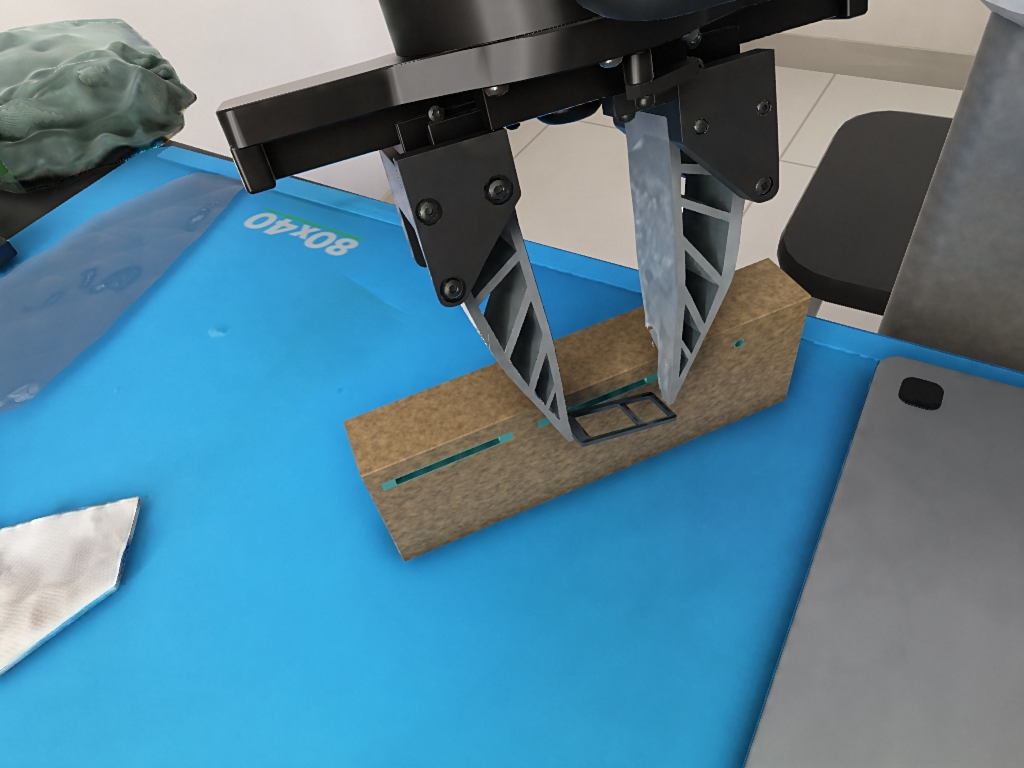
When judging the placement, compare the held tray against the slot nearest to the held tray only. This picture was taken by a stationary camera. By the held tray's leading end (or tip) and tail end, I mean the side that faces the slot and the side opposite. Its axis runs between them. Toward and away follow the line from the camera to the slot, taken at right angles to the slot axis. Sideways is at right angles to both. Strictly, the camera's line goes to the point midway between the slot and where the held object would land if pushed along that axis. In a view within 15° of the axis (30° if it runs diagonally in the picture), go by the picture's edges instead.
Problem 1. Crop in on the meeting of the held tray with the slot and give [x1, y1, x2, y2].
[490, 320, 670, 500]
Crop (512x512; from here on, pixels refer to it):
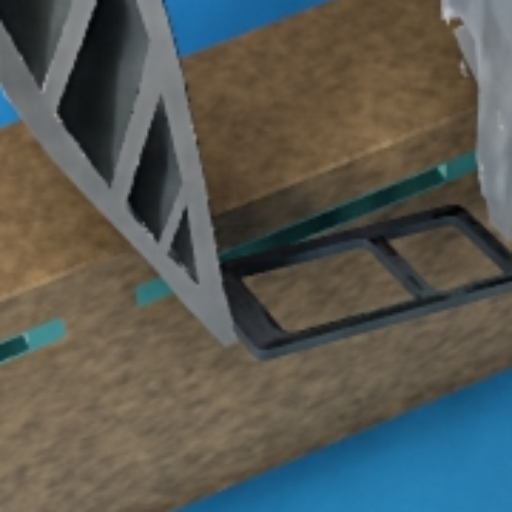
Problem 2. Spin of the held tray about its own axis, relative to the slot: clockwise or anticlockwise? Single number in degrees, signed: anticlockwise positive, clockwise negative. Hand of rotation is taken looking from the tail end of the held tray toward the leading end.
-10.5
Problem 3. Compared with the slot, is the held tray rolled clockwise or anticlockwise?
clockwise
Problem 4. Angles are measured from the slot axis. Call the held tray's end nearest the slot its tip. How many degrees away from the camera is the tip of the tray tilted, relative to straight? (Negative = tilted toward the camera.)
9.0°
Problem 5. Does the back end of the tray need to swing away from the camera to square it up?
Yes
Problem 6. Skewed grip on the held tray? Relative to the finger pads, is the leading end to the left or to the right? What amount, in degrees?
left, 2.1°
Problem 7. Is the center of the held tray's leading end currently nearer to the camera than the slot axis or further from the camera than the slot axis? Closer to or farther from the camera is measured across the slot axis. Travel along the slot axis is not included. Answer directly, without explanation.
nearer
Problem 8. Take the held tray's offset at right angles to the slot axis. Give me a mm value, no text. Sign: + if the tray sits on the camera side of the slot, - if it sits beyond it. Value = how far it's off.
2.4
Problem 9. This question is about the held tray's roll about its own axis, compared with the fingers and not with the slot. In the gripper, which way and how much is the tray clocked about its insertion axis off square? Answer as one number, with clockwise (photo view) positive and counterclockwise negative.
9.1°
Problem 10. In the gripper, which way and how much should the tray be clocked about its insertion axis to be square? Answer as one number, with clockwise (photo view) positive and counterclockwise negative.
-9.1°
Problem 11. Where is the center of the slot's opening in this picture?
[310, 227]
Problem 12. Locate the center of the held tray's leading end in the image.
[328, 239]
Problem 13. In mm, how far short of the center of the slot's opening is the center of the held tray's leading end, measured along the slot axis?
4.4 mm
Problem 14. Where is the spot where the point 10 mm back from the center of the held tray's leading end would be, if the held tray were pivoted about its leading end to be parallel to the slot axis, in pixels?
[374, 307]
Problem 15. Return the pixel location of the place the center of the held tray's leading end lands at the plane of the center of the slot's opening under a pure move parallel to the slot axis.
[309, 211]
